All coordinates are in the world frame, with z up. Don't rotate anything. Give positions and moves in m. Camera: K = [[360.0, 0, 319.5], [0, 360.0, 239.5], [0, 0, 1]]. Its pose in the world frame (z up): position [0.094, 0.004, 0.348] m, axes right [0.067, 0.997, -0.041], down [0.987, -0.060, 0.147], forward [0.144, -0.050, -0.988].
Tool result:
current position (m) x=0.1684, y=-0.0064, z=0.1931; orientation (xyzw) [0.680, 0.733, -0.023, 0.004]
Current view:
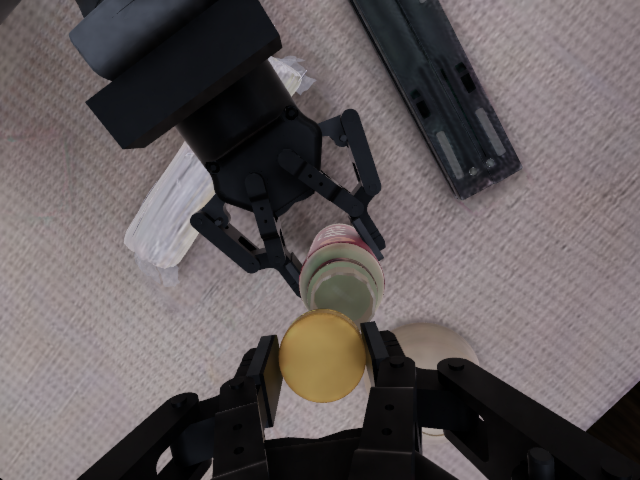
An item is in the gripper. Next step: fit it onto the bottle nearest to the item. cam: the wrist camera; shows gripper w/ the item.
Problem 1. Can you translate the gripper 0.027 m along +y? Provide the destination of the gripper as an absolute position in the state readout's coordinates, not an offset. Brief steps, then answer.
Now at x=0.1684, y=-0.0064, z=0.1931
Move by x=0.0000, y=0.0270, z=0.0000
x: 0.1684 + 0.0000 = 0.1684
y: -0.0064 + 0.0270 = 0.0206
z: 0.1931 + 0.0000 = 0.1931
So: x=0.1684, y=0.0206, z=0.1931
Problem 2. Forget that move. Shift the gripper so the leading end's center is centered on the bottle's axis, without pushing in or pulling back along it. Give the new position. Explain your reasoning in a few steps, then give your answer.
Now at x=0.1684, y=-0.0064, z=0.1931
Move by x=-0.0185, y=0.0109, z=0.0000
x: 0.1684 - 0.0185 = 0.1499
y: -0.0064 + 0.0109 = 0.0045
z: 0.1931 + 0.0000 = 0.1931
So: x=0.1499, y=0.0045, z=0.1931
